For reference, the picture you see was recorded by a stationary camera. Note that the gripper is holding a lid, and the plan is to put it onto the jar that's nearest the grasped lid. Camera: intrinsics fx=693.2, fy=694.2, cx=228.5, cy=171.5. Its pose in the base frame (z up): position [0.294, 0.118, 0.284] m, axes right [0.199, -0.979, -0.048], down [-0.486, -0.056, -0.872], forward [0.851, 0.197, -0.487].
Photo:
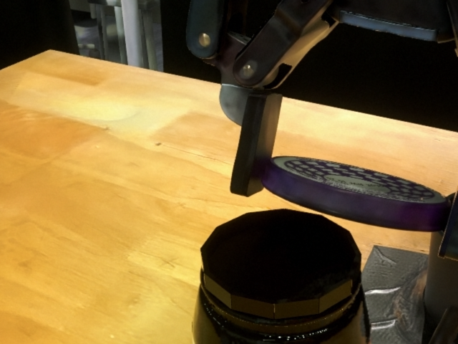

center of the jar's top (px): x=279, y=251
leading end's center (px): x=352, y=202
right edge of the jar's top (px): x=361, y=253
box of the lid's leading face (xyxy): [261, 177, 446, 232]
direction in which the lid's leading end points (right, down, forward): [-0.20, 0.96, 0.17]
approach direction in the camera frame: [0.05, 0.87, 0.49]
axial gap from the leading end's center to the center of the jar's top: 2.11 cm
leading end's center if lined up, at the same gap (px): x=279, y=203
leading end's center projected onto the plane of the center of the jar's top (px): x=350, y=250

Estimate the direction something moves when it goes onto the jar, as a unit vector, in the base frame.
[0.00, 0.00, -1.00]

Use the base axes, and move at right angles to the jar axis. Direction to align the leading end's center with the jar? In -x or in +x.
-x

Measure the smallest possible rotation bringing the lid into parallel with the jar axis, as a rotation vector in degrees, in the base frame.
[-10, -21, 0]

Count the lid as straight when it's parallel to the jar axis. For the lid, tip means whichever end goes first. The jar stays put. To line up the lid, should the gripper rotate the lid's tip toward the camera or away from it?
Rotate the tip 21° away from the camera.

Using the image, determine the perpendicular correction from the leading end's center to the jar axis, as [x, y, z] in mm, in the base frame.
[-4.2, 25.9, 0.0]
